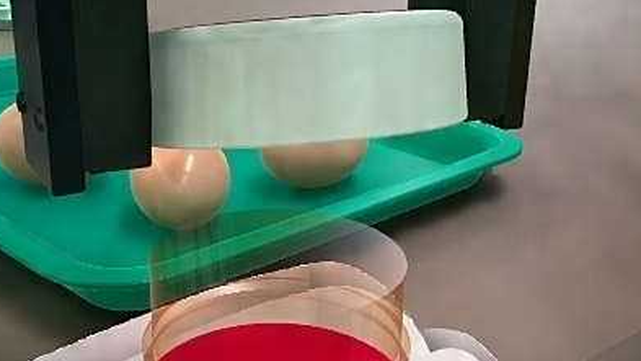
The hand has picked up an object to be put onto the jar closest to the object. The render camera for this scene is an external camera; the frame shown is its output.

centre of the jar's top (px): (278, 255)
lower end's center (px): (305, 128)
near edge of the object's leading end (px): (303, 145)
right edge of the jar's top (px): (407, 257)
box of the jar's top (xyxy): [148, 207, 406, 318]
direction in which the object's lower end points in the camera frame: [0.07, 0.97, 0.21]
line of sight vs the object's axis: 85°
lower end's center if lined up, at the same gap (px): (280, 126)
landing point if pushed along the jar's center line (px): (302, 258)
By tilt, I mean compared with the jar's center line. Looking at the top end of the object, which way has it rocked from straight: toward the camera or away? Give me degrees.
Away from the camera, 12°
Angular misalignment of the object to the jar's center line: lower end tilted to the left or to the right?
right
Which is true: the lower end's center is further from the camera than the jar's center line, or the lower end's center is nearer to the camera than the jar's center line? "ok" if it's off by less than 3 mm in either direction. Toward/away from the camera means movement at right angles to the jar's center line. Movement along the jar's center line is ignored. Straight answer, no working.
ok
